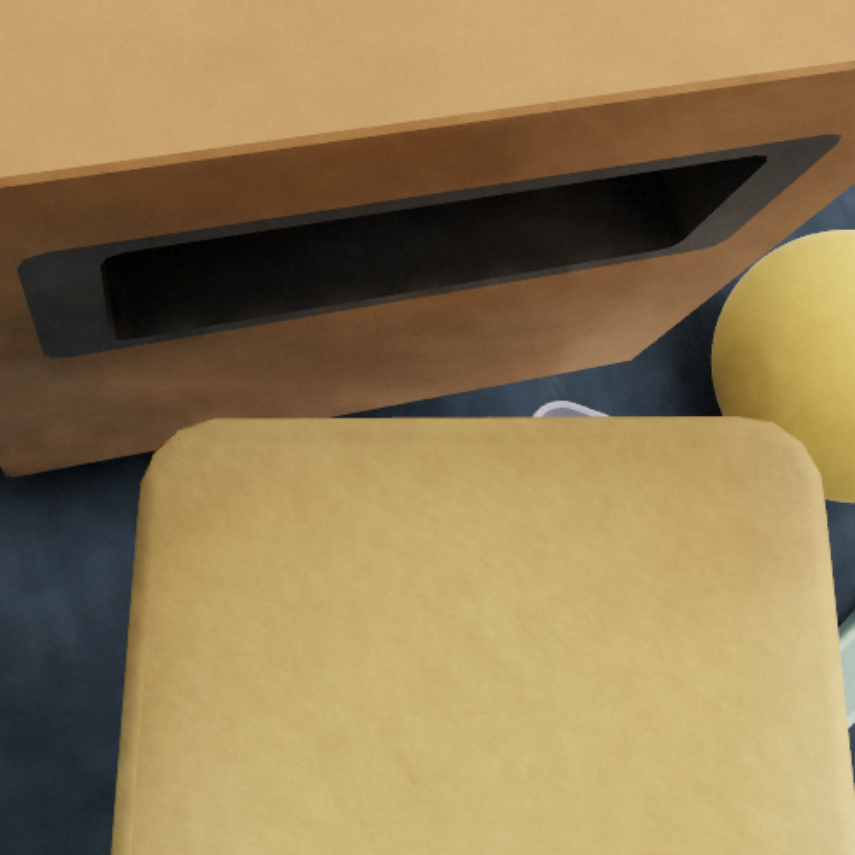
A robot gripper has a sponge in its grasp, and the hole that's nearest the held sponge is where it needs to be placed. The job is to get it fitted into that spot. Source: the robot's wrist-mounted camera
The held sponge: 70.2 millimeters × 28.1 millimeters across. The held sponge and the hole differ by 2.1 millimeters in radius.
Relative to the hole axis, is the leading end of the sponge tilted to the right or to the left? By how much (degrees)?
12.9 degrees right
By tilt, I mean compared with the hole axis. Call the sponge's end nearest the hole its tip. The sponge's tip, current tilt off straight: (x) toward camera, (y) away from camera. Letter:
y
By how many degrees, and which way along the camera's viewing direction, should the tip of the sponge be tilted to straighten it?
2.4° toward the camera
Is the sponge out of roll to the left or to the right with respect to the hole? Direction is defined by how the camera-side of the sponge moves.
left
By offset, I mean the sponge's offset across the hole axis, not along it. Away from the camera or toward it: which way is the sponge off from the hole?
away
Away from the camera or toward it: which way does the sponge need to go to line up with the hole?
toward
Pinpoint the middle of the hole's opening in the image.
(431, 251)
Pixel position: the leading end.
(477, 437)
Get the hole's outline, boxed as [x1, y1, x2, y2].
[99, 152, 776, 342]
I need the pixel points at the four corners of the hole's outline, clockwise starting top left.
(99, 256), (776, 152), (675, 247), (110, 342)
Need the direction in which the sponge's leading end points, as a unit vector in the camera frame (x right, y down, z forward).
[0.01, -0.93, 0.36]
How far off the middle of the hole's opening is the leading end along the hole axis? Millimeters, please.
21.7 mm
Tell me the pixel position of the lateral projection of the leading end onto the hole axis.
(475, 434)
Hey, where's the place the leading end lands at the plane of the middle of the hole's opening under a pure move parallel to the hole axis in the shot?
(434, 257)
